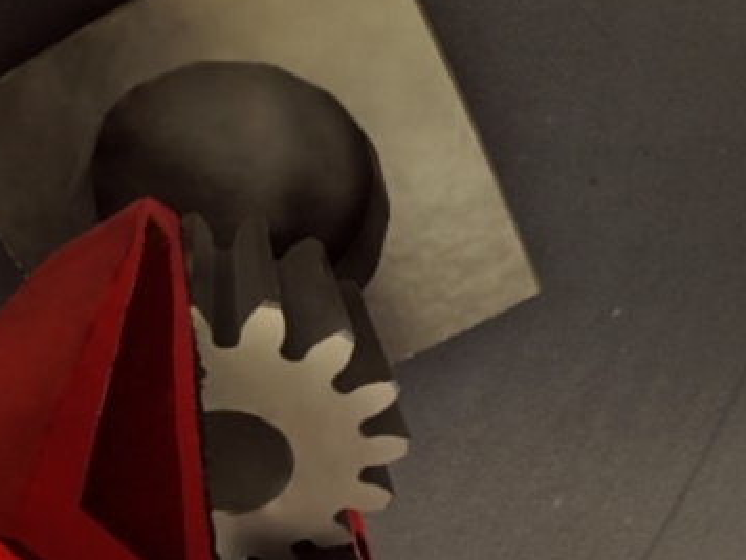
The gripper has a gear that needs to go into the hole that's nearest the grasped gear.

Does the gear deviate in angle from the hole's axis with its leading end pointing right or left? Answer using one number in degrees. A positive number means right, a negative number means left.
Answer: -3
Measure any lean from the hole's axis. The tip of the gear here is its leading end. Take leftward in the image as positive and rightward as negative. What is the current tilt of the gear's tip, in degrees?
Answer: 3°
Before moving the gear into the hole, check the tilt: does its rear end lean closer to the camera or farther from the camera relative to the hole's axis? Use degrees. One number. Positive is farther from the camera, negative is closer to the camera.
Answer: -1
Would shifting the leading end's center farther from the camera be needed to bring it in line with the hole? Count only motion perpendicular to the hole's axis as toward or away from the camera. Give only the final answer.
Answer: no
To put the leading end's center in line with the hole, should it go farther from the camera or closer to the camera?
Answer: closer
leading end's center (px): [220, 348]
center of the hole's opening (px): [227, 221]
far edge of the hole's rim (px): [216, 358]
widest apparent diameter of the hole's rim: 320 px
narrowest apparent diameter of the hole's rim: 295 px
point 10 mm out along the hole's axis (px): [225, 251]
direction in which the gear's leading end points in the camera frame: [-0.04, -0.28, 0.96]
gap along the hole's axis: 5.3 mm
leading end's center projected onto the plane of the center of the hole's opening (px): [222, 329]
